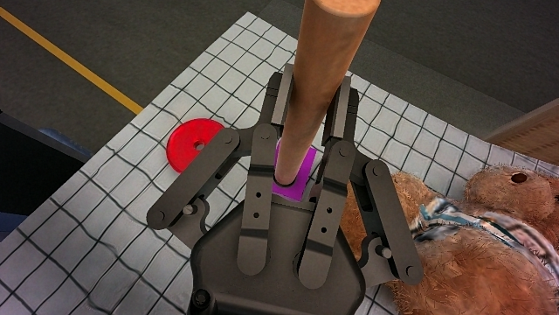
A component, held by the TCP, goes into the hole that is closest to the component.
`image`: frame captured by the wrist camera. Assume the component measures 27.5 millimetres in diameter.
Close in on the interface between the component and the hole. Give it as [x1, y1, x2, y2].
[220, 110, 320, 210]
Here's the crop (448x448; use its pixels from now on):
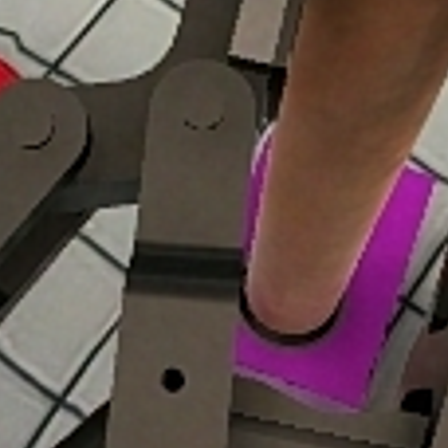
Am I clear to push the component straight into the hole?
Yes. It's lined up and straight, so guide it straight in.
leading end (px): x=291, y=290
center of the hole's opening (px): x=290, y=294
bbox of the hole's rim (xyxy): [237, 245, 342, 345]
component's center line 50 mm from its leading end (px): x=310, y=232
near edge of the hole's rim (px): x=276, y=343
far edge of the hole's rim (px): x=303, y=247
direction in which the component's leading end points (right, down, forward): [-0.07, 0.36, 0.93]
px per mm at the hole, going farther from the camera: 3.2
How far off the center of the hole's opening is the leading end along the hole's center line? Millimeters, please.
Unclear from this far: roughly 0 to 29 mm. A closer look would help.
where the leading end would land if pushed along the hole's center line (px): x=290, y=293
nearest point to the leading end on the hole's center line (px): x=291, y=291
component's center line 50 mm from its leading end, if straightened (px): x=308, y=230
